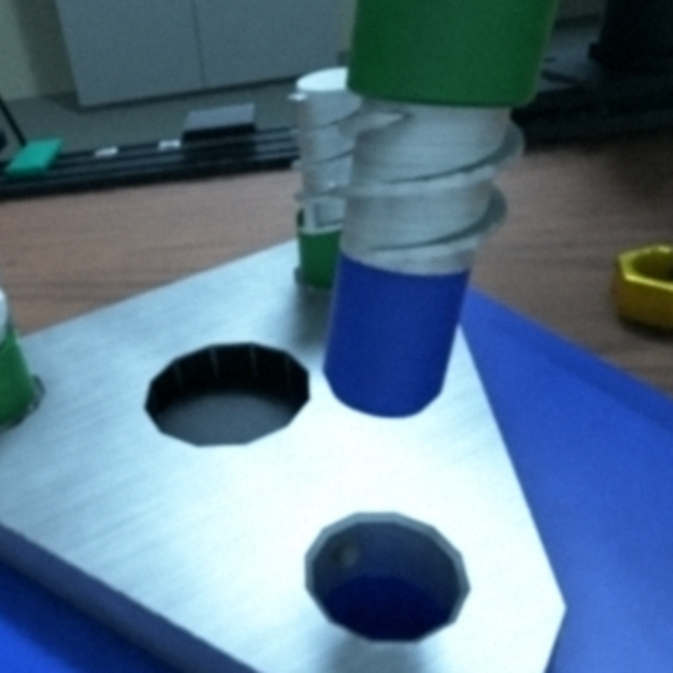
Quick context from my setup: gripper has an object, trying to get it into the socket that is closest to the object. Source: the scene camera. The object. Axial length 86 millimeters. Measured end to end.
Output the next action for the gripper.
Tilt the object's rear end 9 degrees left and 11 degrees to the near side, pivoting on its leading end. Move the object 9 mm to the near side. Then slide it straight in.

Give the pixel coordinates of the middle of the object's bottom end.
(377, 395)

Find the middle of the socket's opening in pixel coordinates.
(383, 571)

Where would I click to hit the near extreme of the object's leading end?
(379, 422)

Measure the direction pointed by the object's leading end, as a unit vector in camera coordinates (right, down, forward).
[-0.04, 0.89, 0.45]

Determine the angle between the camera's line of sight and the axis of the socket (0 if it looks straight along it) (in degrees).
37 degrees

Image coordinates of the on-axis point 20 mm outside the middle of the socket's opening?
(384, 474)

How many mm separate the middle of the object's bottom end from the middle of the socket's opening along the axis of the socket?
26 mm

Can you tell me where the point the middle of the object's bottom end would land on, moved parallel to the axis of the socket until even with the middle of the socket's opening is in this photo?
(378, 524)

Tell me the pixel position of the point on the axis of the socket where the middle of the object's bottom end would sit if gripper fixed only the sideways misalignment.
(384, 439)
